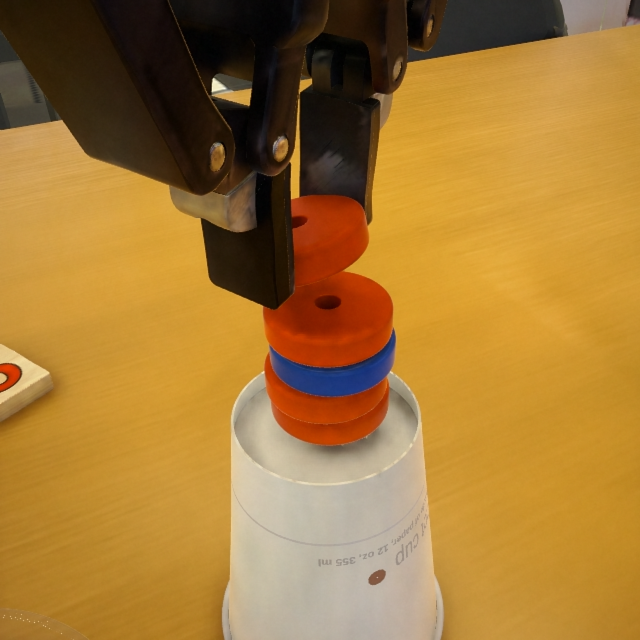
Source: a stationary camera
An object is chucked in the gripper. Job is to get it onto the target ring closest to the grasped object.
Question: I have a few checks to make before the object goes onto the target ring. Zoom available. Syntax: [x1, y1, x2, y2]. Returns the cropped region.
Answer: [110, 110, 460, 460]
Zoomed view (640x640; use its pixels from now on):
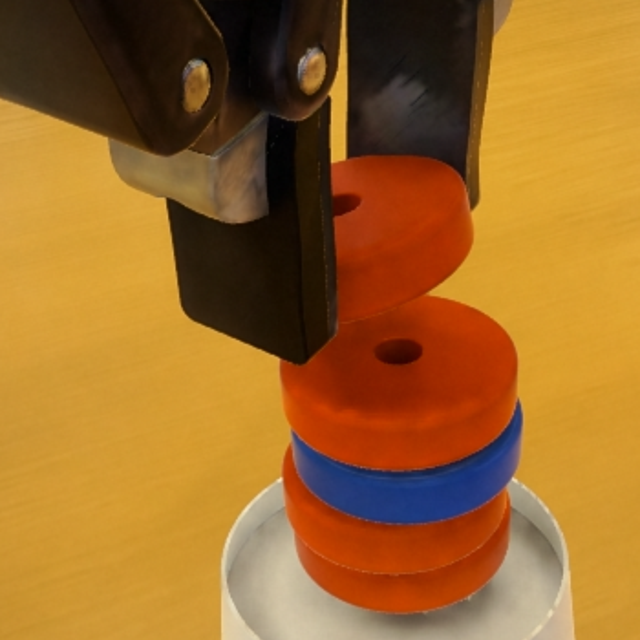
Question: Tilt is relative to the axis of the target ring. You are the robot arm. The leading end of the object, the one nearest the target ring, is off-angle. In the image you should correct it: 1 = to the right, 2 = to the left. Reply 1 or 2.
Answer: 2
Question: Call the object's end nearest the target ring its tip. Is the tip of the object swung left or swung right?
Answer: It's swung right.
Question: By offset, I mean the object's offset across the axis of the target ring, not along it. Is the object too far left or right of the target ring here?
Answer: left
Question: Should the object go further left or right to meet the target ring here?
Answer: right
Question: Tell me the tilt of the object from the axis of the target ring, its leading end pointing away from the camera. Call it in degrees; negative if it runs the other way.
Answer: -3
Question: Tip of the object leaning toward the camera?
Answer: Yes
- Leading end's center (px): (352, 265)
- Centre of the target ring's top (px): (397, 350)
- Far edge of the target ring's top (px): (393, 289)
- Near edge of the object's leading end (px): (351, 326)
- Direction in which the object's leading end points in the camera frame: [0.23, 0.82, 0.52]
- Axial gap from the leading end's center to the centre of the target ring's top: 15.4 mm
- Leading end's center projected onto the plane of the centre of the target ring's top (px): (356, 351)
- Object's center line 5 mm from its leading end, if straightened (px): (351, 235)
